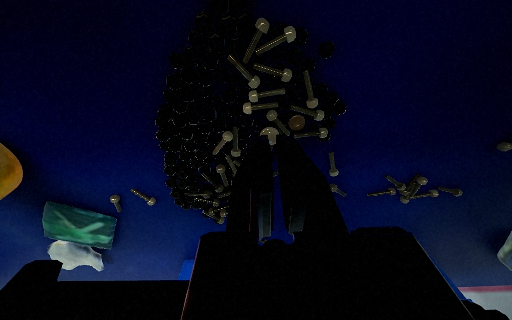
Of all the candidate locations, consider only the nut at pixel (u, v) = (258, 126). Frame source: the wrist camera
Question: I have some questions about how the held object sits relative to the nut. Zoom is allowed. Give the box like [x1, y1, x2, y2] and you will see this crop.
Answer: [230, 80, 330, 180]
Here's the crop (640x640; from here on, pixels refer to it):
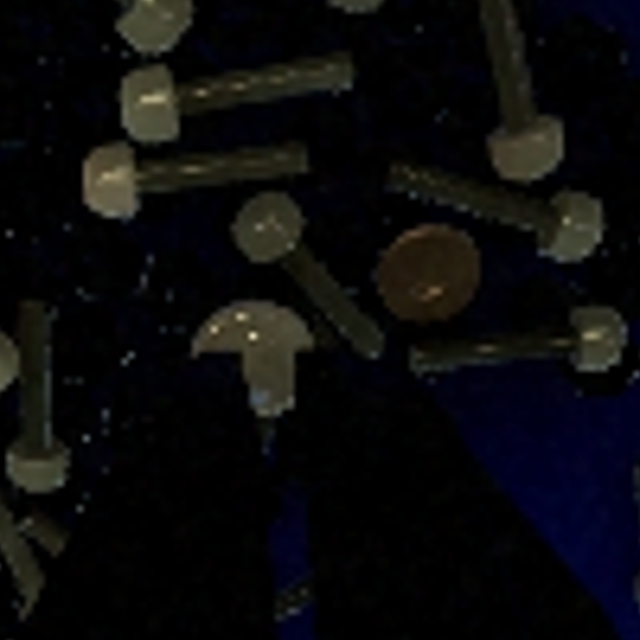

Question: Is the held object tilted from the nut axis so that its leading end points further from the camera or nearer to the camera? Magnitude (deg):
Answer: 1.9 deg nearer

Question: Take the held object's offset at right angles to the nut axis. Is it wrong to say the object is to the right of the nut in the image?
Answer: No

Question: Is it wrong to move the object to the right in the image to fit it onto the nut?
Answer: Yes

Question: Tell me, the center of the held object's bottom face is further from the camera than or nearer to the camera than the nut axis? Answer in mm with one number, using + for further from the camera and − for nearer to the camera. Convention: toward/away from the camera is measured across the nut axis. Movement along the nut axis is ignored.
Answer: 3.6

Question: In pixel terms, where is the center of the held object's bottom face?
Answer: (251, 356)

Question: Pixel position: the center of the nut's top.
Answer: (182, 295)

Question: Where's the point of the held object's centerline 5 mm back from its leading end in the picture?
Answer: (255, 382)

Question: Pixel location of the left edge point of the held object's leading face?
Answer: (190, 364)

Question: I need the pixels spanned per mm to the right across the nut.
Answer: 10.2

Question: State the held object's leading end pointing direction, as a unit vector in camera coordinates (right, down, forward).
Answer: [-0.02, -0.59, 0.81]

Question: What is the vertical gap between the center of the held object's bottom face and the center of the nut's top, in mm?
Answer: 7.8

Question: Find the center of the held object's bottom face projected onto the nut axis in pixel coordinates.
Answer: (184, 329)

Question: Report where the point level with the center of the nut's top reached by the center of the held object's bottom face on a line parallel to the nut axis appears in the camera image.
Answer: (245, 320)

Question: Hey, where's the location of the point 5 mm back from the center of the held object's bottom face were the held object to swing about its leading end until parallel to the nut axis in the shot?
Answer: (256, 381)
